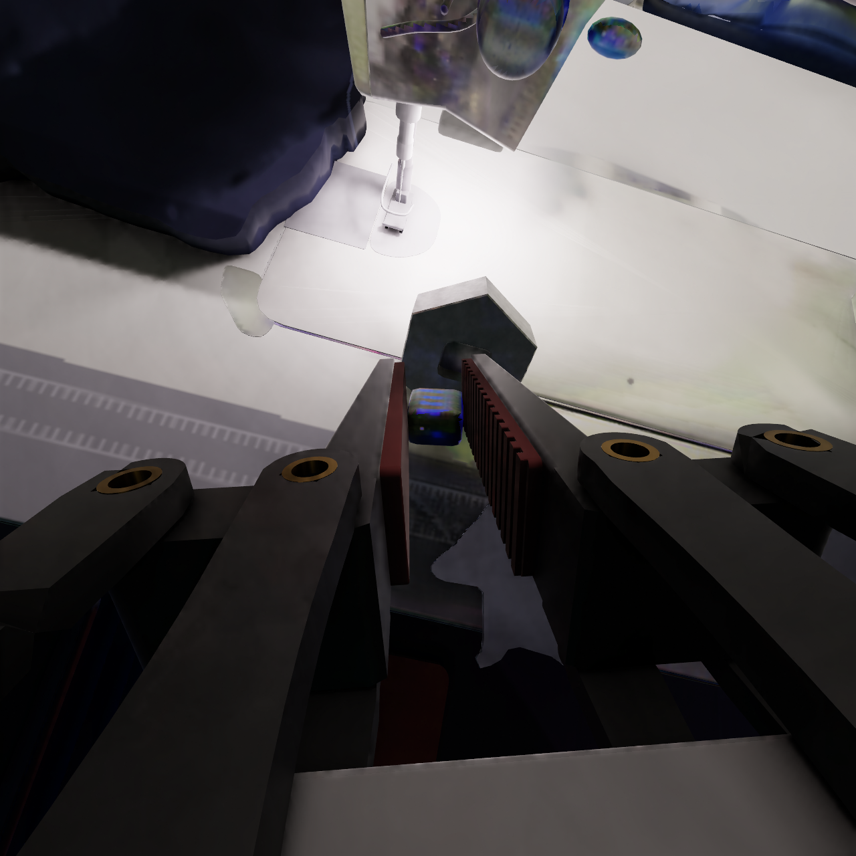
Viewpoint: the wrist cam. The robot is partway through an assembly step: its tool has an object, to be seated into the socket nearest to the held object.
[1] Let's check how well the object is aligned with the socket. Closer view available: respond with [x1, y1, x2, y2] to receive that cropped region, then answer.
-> [360, 240, 590, 470]
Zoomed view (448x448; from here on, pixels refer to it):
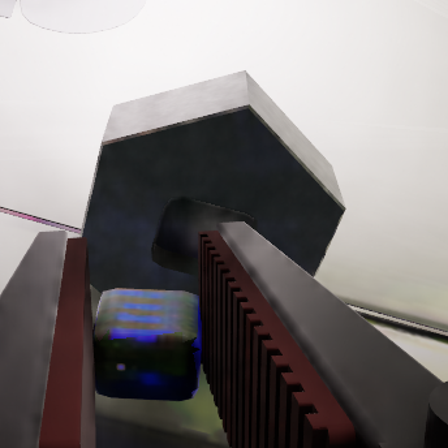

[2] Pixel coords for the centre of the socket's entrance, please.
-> (203, 241)

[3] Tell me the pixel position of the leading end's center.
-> (150, 320)

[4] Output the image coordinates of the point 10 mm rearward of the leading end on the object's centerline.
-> (146, 355)

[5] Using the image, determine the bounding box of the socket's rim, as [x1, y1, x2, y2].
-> [146, 192, 263, 286]

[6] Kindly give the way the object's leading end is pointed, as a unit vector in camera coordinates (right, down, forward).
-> [0.08, -0.61, 0.79]

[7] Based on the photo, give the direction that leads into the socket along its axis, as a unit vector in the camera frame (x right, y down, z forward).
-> [0.08, -0.59, 0.80]

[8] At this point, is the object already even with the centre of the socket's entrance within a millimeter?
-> No

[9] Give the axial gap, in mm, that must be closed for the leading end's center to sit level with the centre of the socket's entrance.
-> 44 mm

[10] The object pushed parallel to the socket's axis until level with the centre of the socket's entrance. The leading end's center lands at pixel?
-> (163, 208)

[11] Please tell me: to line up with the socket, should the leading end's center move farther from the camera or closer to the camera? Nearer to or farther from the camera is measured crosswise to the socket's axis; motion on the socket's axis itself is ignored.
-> Farther

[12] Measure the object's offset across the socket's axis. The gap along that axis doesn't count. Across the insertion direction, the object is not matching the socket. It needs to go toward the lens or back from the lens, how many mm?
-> Back from the lens, 7 mm.

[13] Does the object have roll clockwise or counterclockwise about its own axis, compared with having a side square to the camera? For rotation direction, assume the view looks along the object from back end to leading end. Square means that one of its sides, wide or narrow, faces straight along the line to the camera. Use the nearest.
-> Counterclockwise

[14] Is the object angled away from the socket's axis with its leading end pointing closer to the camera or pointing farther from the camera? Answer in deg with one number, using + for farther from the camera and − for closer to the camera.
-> -1.3

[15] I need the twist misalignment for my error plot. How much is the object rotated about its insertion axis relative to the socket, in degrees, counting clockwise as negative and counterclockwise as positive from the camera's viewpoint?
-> 14.0°

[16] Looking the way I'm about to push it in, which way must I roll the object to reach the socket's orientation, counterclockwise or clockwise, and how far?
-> Clockwise, 14.0°.
